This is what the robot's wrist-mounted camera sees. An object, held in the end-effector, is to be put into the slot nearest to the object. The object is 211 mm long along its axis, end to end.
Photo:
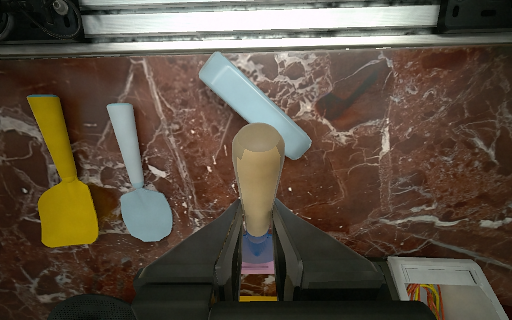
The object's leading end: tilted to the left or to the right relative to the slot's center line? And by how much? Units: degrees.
Left, 1.0°

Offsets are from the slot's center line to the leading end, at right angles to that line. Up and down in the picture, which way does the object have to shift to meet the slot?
Up

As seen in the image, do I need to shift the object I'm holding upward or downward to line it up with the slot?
upward

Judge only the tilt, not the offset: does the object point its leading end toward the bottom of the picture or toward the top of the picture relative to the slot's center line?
Up

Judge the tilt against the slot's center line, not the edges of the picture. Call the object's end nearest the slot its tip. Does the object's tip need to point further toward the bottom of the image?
Yes

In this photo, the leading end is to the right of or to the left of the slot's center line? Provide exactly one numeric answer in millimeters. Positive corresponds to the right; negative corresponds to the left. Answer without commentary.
+3.0

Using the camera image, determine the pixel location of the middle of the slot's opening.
(254, 266)

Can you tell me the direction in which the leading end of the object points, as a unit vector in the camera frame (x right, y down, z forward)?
[0.00, 0.65, 0.76]

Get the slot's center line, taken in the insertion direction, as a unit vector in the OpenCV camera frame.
[0.02, 0.68, 0.73]

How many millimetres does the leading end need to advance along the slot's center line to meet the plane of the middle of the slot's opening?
Can't tell exactly from nearly end-on: probably 14 to 45 mm. A side view would settle it.

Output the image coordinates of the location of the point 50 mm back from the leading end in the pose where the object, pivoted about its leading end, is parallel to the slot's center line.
(256, 248)

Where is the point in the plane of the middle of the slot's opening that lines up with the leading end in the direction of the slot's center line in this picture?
(257, 270)
